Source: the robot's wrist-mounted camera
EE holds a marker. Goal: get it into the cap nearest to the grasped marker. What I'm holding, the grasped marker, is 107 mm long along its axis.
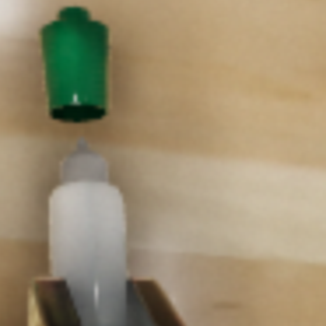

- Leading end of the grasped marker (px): (81, 137)
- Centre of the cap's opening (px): (78, 113)
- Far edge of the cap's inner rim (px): (78, 121)
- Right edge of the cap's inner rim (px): (106, 112)
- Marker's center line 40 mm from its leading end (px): (90, 295)
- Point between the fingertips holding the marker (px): (90, 316)
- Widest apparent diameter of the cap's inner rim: 56 px
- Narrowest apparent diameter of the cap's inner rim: 18 px
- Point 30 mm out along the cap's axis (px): (81, 234)
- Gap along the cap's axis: 5.7 mm
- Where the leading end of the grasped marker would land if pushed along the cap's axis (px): (80, 116)
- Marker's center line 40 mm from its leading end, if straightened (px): (84, 301)
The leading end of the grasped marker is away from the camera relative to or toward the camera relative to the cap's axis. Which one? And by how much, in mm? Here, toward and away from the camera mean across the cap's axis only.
Hard to tell from this view: probably between 7.0 mm toward and 5.0 mm away. I'd look again from closer, or from another side.
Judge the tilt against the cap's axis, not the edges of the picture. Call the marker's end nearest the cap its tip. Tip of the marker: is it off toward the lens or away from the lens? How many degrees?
Away from the lens, 11°
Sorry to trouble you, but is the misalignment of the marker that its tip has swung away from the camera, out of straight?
Yes
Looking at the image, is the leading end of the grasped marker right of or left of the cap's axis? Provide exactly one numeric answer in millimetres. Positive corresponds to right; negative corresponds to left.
+0.6
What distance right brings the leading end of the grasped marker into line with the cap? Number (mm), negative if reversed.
-0.6
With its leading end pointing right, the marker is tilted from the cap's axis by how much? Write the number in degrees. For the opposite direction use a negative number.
-2
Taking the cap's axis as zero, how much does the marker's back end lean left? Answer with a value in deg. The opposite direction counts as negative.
-2
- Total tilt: 11°
